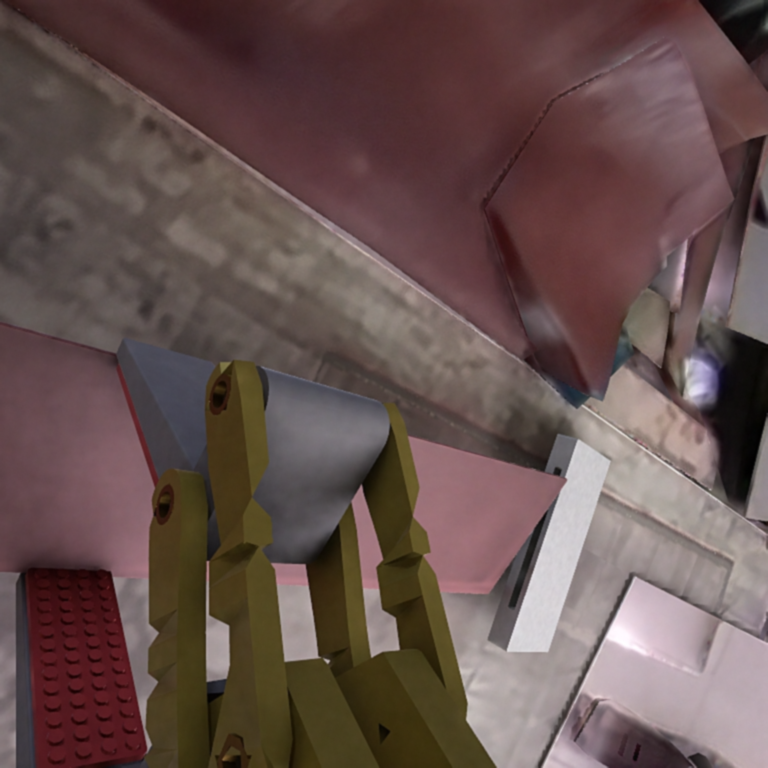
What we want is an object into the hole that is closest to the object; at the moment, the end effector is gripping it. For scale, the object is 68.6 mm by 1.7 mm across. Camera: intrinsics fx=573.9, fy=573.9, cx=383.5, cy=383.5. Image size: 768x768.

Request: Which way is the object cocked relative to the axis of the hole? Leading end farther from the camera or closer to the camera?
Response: Closer

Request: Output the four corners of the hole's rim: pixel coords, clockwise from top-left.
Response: [555, 466], [562, 468], [514, 610], [507, 607]

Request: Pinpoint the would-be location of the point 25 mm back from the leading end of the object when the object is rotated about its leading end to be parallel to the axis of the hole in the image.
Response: [500, 529]

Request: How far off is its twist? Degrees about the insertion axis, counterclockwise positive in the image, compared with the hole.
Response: -21.5

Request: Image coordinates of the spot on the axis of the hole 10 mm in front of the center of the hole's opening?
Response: [525, 533]

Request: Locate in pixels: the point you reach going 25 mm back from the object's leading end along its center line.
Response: [492, 532]

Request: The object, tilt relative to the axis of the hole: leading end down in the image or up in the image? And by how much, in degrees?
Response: 5.4 degrees up

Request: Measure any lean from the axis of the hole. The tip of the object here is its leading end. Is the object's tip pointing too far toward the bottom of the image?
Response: No

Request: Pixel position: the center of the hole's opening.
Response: [535, 536]

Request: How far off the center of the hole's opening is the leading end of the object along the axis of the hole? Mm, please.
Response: 9.3 mm

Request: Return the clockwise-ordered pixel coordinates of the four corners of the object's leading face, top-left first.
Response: [566, 478], [568, 480], [489, 593], [486, 591]

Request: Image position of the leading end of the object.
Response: [526, 537]

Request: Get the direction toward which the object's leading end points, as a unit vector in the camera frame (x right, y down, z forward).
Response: [0.74, 0.25, 0.62]
